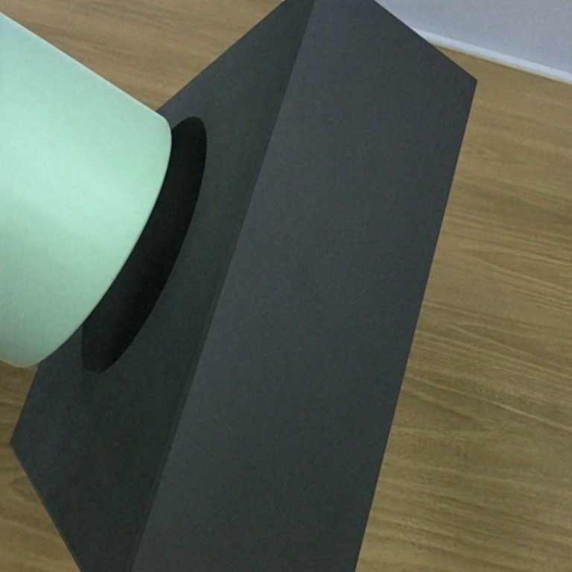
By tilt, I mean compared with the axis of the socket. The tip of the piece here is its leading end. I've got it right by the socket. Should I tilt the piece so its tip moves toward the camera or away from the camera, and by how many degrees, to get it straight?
Tip toward the camera, 6°
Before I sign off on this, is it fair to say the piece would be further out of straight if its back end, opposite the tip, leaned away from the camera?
No
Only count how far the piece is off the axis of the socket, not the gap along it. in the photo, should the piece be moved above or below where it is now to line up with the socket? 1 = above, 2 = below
1
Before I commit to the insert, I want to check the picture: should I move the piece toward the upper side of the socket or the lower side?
Move it toward the upper side in the picture.
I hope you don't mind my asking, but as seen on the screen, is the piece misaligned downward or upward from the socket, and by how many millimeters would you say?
Downward, 4 mm
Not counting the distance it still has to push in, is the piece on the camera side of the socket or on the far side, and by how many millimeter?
On the camera side, 5 mm.
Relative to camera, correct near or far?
Far
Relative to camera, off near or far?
Near
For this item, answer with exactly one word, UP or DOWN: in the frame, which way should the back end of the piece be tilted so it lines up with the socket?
DOWN
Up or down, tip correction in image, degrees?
Up 8°
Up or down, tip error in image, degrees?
Down 8°
